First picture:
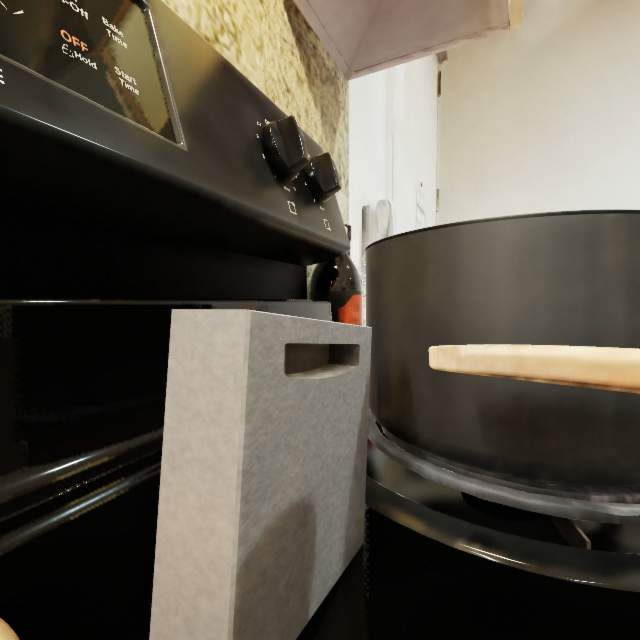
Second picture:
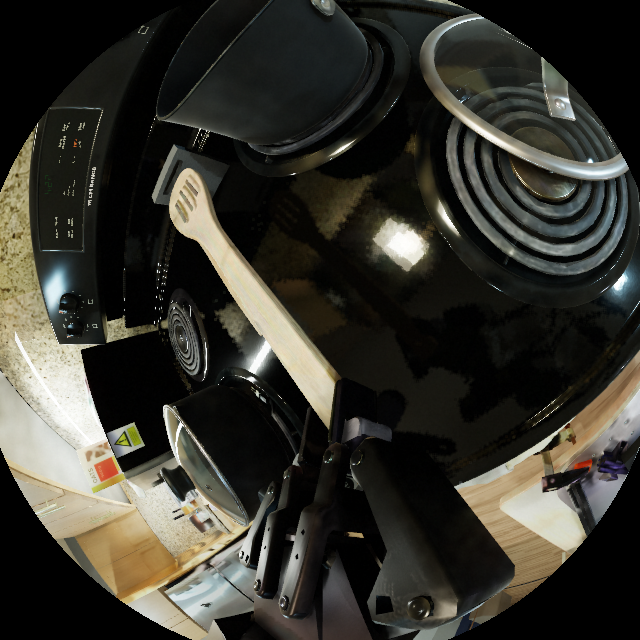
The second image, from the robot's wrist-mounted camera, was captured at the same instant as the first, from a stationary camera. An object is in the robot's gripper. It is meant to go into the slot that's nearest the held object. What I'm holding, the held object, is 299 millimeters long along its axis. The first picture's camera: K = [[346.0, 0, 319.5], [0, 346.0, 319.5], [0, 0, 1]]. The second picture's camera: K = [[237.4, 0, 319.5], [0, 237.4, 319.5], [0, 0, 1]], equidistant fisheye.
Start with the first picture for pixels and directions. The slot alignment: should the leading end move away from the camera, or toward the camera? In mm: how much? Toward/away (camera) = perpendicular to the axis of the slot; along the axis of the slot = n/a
1.8 mm toward
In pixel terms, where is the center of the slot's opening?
(329, 360)
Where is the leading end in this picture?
(430, 356)
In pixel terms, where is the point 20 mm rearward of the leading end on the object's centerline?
(522, 361)
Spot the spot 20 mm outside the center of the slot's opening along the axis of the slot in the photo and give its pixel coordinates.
(399, 366)
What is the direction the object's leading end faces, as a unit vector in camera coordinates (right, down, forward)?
[-0.88, 0.00, 0.47]
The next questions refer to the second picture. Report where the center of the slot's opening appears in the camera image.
(173, 177)
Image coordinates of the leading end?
(176, 184)
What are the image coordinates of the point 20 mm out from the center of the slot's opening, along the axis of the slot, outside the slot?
(176, 183)
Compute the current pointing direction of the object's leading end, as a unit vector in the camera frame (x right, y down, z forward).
[-0.62, -0.73, 0.28]
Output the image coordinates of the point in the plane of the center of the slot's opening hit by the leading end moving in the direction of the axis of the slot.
(171, 175)
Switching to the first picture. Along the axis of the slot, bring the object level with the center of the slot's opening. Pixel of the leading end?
(332, 350)
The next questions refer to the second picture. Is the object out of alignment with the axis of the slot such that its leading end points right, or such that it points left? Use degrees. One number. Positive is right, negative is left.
1
